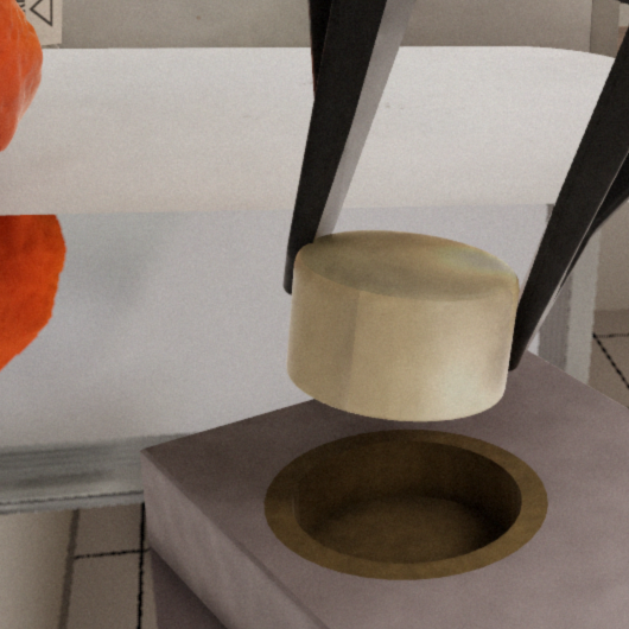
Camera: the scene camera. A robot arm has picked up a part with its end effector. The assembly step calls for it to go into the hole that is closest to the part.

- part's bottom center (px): [396, 376]
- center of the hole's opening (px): [408, 497]
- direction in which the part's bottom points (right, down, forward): [-0.16, 0.92, 0.35]
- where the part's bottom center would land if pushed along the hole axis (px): [396, 501]
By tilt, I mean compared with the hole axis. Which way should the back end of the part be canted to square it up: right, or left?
It should be canted left.
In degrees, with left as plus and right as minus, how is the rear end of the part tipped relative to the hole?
-6°
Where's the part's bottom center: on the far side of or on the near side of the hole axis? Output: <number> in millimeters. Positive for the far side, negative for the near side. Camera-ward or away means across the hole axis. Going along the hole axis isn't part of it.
-1.0
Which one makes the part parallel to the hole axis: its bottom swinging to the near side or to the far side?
far side
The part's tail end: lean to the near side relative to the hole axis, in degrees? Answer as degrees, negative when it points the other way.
-4
